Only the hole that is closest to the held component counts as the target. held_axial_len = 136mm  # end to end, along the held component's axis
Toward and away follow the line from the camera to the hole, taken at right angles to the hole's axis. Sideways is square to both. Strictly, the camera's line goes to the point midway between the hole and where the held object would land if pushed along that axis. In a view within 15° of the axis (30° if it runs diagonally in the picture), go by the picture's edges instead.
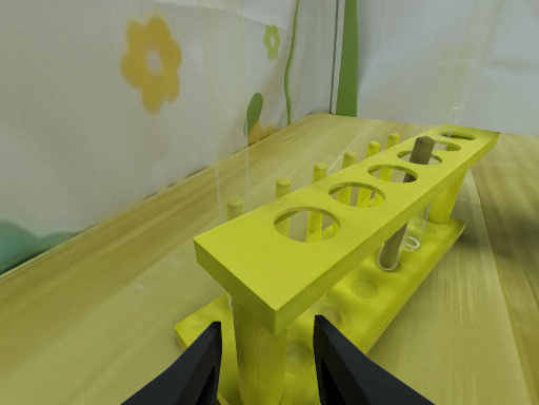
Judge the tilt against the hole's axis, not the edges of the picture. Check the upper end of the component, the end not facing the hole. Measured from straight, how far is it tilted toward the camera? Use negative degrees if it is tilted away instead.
-6°
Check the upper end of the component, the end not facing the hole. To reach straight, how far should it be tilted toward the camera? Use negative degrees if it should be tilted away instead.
6°
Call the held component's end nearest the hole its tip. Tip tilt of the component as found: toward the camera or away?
As found, the tip is tilted 6° toward the camera.
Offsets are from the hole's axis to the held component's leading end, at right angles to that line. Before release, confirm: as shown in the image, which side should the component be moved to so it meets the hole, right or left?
Right
